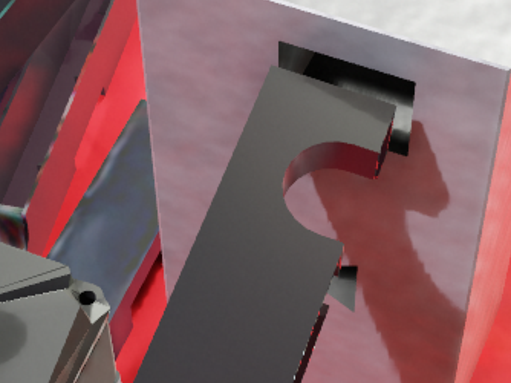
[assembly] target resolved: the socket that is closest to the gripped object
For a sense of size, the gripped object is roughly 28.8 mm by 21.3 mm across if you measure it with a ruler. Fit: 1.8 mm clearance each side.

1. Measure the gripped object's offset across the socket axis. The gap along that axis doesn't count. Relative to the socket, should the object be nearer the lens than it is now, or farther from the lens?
Farther
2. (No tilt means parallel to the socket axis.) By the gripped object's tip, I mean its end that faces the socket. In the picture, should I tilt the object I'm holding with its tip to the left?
No
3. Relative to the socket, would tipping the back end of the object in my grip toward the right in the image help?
No
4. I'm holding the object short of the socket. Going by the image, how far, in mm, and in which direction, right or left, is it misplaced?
2 mm, left
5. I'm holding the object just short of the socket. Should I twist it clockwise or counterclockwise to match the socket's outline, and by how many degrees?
Counterclockwise, 6 degrees.
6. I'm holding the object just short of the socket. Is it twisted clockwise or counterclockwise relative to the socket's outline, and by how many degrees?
Clockwise, 6 degrees.
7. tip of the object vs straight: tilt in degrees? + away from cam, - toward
-10°
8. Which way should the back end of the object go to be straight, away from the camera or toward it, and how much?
Toward the camera, 10 degrees.
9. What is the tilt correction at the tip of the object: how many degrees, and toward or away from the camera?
10° away from the camera
